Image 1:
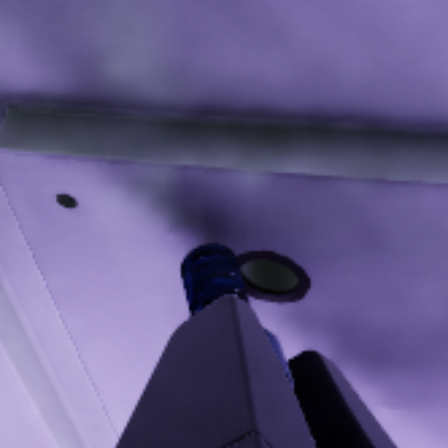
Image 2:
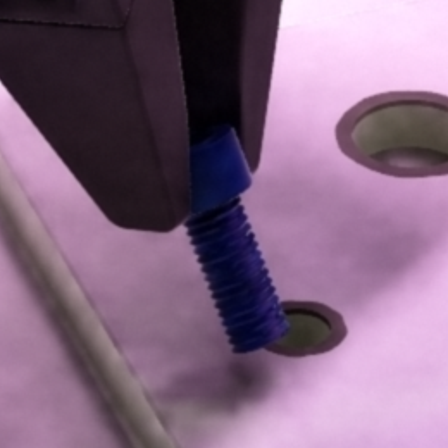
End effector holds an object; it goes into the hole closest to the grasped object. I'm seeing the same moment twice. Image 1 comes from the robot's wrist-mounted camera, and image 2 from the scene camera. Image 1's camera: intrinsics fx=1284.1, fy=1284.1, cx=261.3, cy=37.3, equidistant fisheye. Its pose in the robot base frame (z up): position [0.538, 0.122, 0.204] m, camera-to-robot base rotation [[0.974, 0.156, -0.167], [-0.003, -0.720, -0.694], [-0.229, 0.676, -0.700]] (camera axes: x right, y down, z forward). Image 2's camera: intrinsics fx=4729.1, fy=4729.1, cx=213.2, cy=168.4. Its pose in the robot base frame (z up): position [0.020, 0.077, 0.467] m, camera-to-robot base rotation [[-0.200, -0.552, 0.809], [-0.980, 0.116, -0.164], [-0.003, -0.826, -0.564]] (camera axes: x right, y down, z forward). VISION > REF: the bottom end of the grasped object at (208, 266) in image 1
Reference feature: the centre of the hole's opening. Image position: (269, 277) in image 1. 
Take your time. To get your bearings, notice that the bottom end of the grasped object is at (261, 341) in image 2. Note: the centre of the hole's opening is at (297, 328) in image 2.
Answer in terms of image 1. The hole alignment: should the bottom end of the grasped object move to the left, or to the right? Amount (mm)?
Right, 8.9 mm

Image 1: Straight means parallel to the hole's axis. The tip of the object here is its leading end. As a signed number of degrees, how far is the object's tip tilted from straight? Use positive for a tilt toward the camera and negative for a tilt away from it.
-21°

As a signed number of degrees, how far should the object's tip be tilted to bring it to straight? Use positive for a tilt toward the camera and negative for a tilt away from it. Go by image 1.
+21°

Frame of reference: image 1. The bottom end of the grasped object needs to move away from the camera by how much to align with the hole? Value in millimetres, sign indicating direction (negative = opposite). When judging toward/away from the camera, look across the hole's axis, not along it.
5.1
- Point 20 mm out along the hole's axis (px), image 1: (236, 391)
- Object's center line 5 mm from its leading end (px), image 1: (214, 287)
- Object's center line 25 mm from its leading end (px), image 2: (194, 165)
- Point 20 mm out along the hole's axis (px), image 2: (298, 204)
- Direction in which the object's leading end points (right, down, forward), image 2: [0.35, 0.91, 0.21]
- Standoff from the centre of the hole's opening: 4.6 mm
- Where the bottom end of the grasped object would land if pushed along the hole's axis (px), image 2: (261, 369)
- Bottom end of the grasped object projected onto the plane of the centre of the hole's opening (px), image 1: (216, 241)
